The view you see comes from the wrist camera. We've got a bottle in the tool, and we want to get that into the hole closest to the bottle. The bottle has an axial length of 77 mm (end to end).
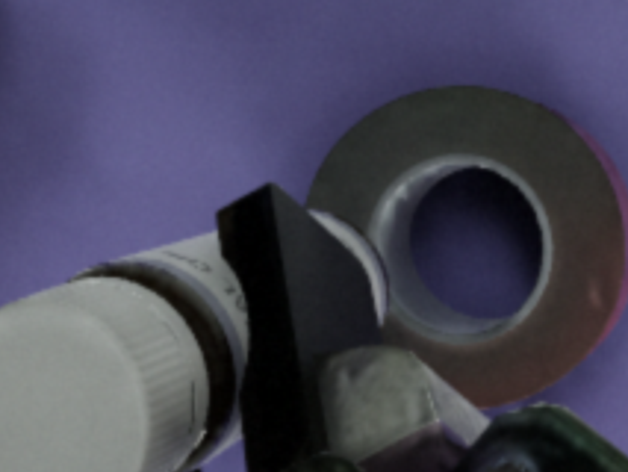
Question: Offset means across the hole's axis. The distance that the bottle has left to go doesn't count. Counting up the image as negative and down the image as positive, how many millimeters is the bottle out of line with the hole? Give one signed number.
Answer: +4.6 mm
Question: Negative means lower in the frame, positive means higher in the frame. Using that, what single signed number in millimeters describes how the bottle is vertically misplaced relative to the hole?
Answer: -4.6 mm
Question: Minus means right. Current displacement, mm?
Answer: 15.4 mm
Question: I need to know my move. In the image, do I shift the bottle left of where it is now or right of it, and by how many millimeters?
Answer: Right of it, 15.4 mm
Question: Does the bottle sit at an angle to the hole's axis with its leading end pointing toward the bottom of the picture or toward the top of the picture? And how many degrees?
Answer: 4° up
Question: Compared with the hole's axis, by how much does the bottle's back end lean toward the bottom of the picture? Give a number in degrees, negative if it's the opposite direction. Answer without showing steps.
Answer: 4
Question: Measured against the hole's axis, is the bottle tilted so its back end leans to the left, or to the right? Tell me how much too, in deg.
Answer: 1° left
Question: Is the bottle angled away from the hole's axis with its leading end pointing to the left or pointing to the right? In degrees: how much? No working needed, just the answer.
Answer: 1° right
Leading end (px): [314, 289]
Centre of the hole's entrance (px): [459, 249]
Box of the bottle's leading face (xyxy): [238, 208, 392, 368]
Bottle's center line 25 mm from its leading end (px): [250, 318]
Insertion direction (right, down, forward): [0.34, -0.04, 0.94]
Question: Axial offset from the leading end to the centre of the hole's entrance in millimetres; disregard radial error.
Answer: Can't tell exactly from nearly end-on: about 16 to 39 mm. A side view would help.
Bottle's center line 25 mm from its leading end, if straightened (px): [254, 304]
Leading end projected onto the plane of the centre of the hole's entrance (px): [364, 276]
